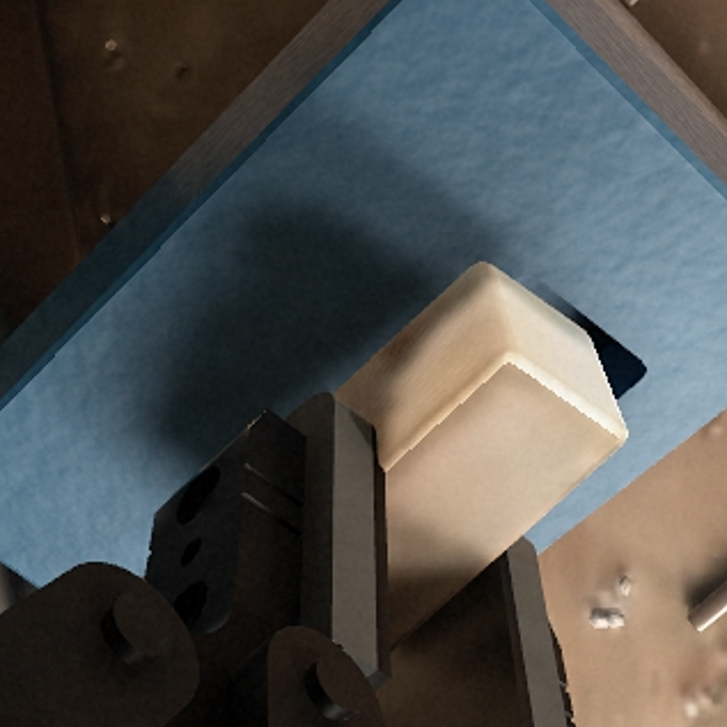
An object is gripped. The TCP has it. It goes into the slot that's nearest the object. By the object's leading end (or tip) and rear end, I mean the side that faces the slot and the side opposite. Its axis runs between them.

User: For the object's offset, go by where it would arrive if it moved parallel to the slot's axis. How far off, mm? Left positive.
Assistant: 6.1 mm
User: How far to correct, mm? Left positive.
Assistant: -6.1 mm
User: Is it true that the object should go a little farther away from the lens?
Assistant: Yes
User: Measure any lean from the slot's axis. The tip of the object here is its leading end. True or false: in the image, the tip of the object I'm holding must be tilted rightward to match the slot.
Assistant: True
